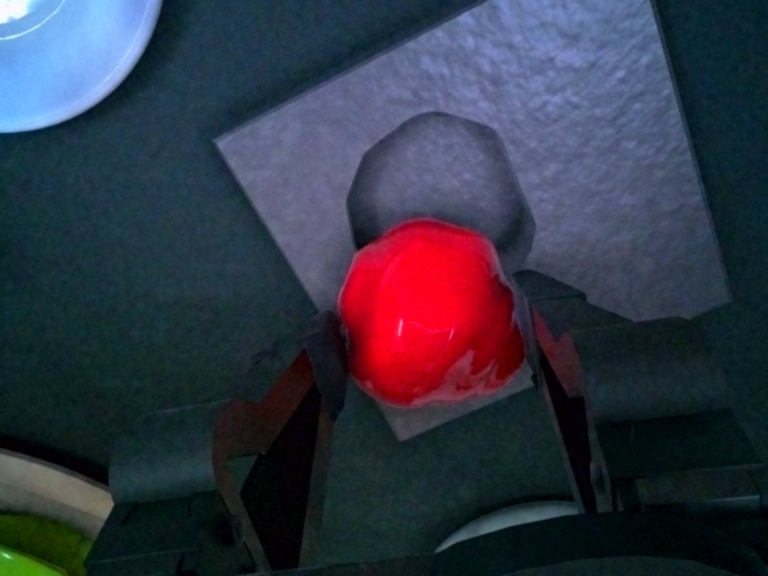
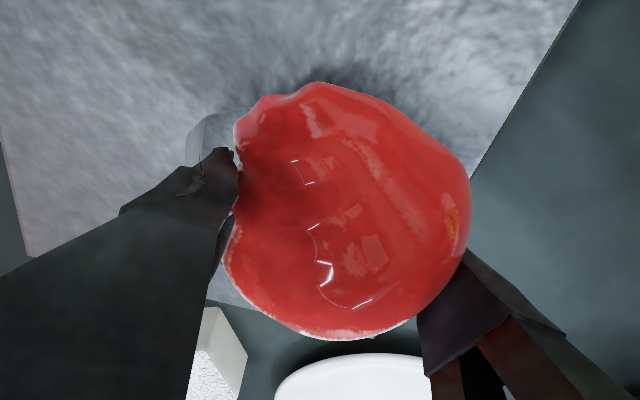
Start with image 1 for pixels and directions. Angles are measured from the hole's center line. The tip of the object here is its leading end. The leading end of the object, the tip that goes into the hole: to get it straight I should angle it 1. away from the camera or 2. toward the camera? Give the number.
2
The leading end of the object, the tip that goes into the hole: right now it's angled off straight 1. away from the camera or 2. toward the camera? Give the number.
1
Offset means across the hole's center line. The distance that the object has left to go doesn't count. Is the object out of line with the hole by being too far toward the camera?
No
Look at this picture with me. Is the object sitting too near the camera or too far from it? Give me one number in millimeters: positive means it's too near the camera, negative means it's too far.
-20.7 mm
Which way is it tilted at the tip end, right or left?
right
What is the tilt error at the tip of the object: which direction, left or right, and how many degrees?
Right, 7°
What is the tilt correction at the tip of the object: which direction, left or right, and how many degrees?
Left, 7°
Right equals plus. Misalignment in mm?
-10.2 mm
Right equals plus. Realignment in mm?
10.2 mm
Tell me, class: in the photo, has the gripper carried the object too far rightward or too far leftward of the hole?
It has carried it too far leftward.
